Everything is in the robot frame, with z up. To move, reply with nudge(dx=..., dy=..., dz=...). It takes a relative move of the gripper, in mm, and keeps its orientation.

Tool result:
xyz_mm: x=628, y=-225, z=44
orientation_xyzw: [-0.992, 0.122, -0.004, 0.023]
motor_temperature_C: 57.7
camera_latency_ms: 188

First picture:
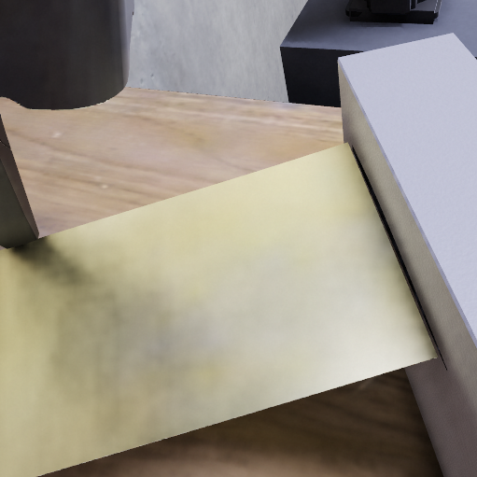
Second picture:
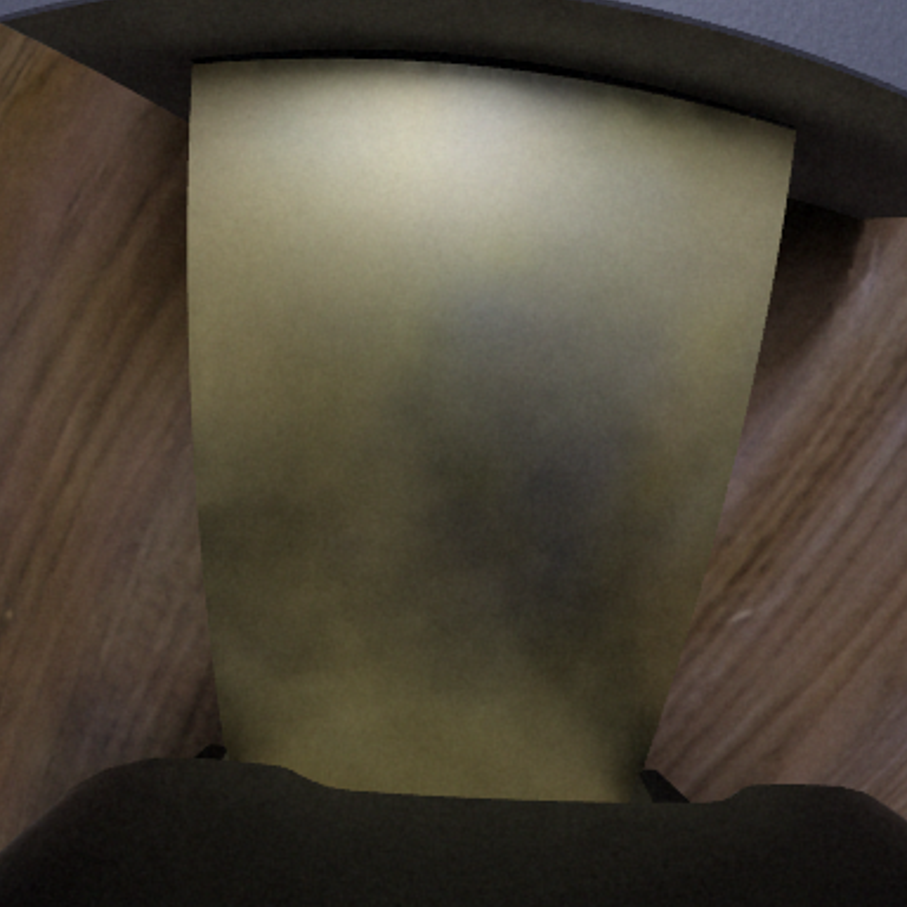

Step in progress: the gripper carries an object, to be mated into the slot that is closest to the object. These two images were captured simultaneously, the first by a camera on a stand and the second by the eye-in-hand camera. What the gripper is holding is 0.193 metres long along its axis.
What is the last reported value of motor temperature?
57.7 C
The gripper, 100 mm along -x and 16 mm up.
nudge(dx=-100, dy=0, dz=16)
